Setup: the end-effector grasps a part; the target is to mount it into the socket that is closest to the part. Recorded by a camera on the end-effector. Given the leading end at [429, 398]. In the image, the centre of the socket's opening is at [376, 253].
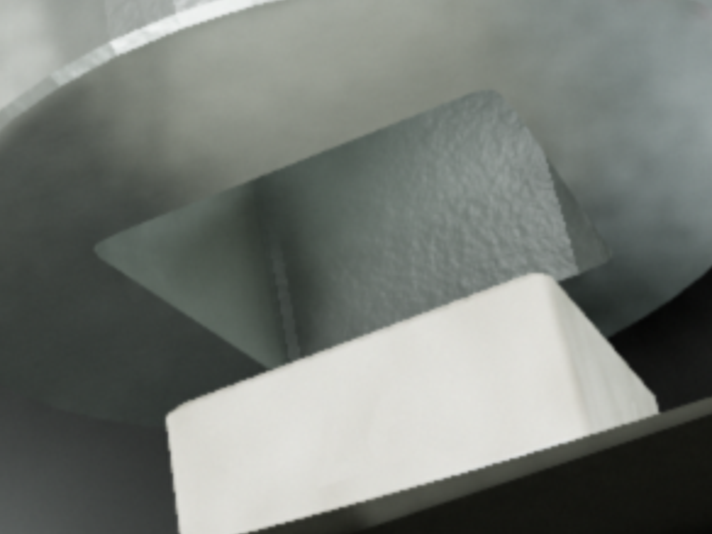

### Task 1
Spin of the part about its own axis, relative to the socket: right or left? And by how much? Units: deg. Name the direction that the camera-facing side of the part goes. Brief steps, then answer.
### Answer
Across its leading end, its midline runs from [261, 459] to [606, 334]
Matched to the socket, that would run from [260, 458] to [607, 335]
So it's rolled about 1° left
Answer: 1° left

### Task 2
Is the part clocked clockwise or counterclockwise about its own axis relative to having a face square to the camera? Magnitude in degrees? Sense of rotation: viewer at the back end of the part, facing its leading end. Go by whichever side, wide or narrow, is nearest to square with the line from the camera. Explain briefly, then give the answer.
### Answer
Across its leading end, its midline runs from [261, 459] to [606, 334]
Square to the camera, that would run from [240, 441] to [613, 357]
So it's rolled about 18° counterclockwise
Answer: 18° counterclockwise

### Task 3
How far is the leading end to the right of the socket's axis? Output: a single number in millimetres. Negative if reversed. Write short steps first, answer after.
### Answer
Leading end at [429, 398], socket at [376, 253]
Gap along the axis ≈ 12.4 mm
Pushed straight in, it lands at [399, 262]
Its miss has a component of 20.9 px right
Scale that way ≈ 12.22 px/mm
Offset = 20.9 / 12.22 = 1.7 mm
Answer: +1.7

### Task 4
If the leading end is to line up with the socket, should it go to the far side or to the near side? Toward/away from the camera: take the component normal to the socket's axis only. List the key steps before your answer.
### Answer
Leading end at [429, 398], socket at [376, 253]
Gap along the axis ≈ 12.4 mm
Pushed straight in, it lands at [399, 262]
Its miss has a component of 13.2 px to the far side
Scale that way ≈ 5.7 px/mm
Offset = 13.2 / 5.7 = 2.3 mm
Answer: near side
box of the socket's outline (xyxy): [82, 82, 617, 380]
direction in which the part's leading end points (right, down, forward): [-0.22, -0.85, 0.48]
